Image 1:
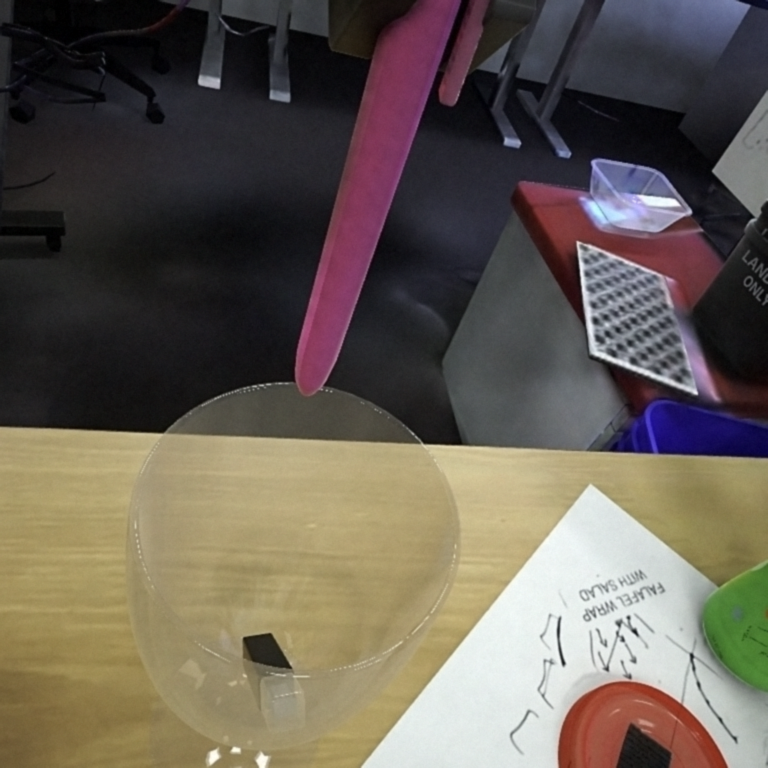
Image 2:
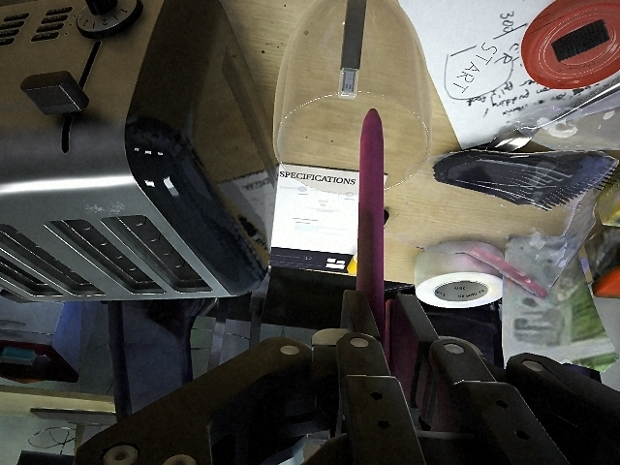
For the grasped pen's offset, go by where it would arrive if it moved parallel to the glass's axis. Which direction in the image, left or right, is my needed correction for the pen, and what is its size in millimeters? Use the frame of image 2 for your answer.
Left, 10 mm
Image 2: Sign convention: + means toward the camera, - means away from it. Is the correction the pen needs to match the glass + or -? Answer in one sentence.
The correction is -.
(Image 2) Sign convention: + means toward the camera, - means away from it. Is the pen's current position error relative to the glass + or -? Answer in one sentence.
The error is +.
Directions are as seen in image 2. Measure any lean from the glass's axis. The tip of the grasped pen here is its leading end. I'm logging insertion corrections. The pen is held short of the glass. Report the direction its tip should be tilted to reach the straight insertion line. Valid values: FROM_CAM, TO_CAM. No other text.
FROM_CAM
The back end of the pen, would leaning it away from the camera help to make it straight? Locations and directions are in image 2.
No
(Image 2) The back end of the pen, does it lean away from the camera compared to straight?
Yes
